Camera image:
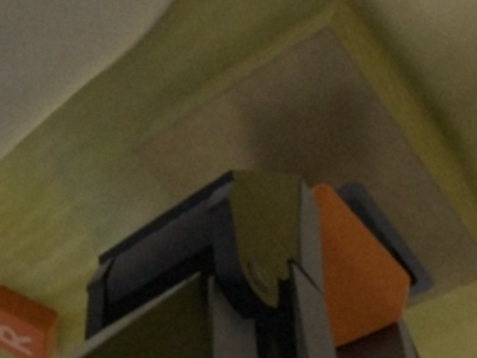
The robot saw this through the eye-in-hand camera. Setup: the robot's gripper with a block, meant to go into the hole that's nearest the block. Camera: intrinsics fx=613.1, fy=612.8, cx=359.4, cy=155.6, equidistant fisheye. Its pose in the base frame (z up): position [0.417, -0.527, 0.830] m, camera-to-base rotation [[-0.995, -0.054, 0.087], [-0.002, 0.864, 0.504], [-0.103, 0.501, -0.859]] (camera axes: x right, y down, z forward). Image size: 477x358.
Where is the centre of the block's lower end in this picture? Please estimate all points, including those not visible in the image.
(319,258)
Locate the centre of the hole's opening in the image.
(336,264)
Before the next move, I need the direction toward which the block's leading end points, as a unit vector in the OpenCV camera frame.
[0.20, -0.47, 0.86]
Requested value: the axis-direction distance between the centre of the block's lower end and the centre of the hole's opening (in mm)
20.2 mm
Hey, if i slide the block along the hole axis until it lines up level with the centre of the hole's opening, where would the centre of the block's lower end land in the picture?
(332,207)
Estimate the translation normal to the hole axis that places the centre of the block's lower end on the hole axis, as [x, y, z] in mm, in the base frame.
[-0.7, 18.8, 0.0]
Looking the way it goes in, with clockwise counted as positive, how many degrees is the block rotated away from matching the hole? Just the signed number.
-7
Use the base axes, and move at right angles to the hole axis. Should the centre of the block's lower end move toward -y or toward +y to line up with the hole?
+y
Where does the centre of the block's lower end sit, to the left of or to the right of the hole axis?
left
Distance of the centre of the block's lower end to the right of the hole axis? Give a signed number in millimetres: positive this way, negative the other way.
-4.3
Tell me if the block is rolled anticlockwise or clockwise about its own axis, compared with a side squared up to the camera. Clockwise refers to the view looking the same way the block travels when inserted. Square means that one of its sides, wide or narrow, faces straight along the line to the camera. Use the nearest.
clockwise
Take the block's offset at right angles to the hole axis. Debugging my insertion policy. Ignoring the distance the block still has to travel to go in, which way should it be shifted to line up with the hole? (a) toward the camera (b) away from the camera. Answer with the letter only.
b
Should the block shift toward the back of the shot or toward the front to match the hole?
Toward the back
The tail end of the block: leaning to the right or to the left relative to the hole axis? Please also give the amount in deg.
left, 6 degrees
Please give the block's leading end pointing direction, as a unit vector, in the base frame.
[-0.10, 0.02, -1.00]
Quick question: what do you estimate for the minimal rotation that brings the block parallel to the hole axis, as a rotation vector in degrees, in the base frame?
[-1, -6, 0]
